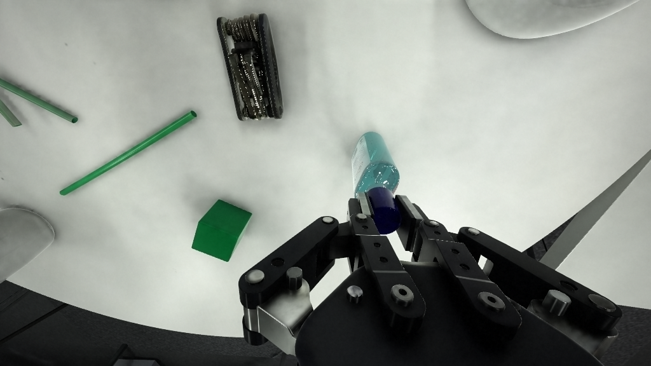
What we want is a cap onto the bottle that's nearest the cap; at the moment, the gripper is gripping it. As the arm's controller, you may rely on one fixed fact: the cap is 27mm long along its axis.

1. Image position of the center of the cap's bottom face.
x=378, y=199
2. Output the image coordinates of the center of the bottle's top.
x=376, y=191
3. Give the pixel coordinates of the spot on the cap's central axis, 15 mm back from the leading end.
x=381, y=211
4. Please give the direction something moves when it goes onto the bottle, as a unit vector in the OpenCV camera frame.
[0.08, -0.48, 0.87]
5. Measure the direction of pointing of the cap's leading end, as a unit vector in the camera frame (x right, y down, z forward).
[0.08, -0.49, 0.87]
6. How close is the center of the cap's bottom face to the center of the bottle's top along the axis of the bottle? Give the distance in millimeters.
15 mm
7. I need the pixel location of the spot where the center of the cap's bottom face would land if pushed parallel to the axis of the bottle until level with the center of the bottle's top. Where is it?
x=376, y=189
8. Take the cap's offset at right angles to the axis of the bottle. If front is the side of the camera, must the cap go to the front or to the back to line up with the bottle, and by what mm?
To the back, 2 mm.
